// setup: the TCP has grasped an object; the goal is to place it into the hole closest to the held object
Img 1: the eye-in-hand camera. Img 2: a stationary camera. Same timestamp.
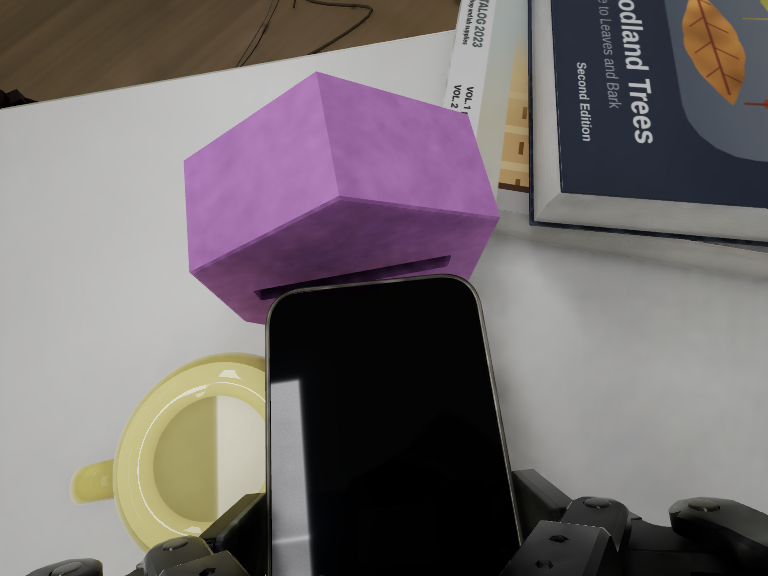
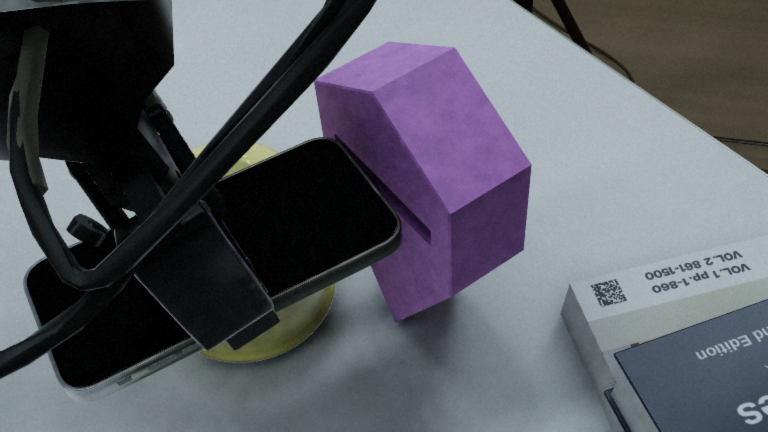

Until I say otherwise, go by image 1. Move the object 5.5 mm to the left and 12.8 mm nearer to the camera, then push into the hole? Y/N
No. That move goes the wrong way. Tilt the object's rear end 6° to the right, pivoting on its leading end. Move the object 5.5 mm to the left and 12.8 mm further from the camera. Then guide it straight in.

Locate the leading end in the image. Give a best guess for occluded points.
(370, 284)

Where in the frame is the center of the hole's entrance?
(354, 278)

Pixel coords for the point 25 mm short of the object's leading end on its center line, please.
(377, 354)

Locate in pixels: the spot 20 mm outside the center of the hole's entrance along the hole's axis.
(363, 327)

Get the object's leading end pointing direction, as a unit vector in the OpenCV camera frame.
[-0.10, -0.94, 0.34]

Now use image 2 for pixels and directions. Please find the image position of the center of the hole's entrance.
(380, 187)

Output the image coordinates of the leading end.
(370, 184)

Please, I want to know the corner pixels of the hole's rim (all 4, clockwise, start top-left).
(334, 132), (430, 230), (431, 247), (336, 149)

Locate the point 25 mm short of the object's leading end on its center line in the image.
(319, 208)

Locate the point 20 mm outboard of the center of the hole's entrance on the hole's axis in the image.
(344, 208)

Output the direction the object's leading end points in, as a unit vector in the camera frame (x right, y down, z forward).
[0.87, -0.42, 0.28]

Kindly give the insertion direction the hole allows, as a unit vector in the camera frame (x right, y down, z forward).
[0.81, -0.48, 0.33]

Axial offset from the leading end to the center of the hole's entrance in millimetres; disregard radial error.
8.4 mm

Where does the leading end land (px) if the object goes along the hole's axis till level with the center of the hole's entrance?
(385, 175)

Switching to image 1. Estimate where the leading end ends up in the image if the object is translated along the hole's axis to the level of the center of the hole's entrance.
(366, 262)

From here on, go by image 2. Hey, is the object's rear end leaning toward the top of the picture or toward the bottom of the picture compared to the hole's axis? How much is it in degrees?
up, 5°

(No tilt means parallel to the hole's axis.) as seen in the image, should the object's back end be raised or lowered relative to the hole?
it should be lowered.
